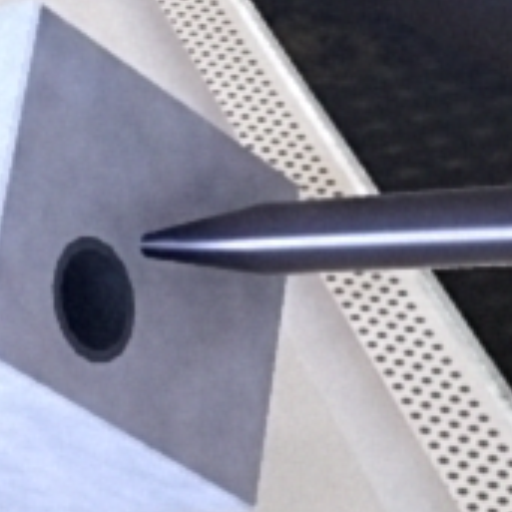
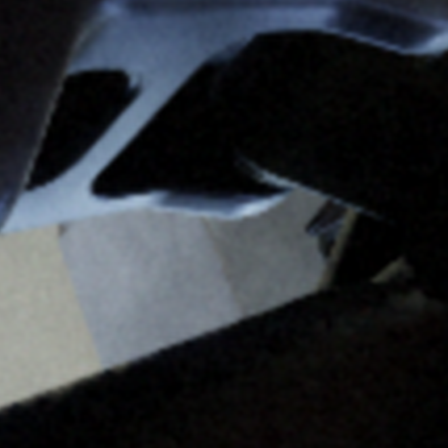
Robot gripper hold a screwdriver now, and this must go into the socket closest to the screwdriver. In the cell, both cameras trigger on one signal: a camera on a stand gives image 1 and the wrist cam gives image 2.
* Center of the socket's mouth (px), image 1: (94, 299)
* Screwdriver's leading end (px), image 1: (147, 245)
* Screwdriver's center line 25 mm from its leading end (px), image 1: (410, 231)
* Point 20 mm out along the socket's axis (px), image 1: (300, 268)
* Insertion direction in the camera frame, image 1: [-0.70, 0.18, 0.69]
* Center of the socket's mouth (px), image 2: (348, 250)
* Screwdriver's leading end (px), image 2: (311, 230)
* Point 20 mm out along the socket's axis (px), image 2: (432, 184)
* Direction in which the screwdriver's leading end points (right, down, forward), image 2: [-0.61, 0.61, 0.51]
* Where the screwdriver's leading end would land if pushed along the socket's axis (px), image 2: (306, 235)
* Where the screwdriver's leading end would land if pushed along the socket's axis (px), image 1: (134, 248)
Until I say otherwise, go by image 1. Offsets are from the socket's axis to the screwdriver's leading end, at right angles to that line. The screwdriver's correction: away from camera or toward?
Toward the camera.
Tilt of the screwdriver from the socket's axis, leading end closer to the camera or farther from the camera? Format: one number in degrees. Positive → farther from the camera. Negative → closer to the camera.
0.7
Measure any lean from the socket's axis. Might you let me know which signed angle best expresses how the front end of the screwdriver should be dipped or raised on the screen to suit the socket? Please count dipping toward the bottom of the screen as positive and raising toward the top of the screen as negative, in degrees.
+4.9°
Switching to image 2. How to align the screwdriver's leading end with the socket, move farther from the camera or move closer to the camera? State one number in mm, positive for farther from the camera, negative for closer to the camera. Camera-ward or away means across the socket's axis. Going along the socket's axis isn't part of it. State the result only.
4.7
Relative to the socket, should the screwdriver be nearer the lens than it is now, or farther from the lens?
Farther
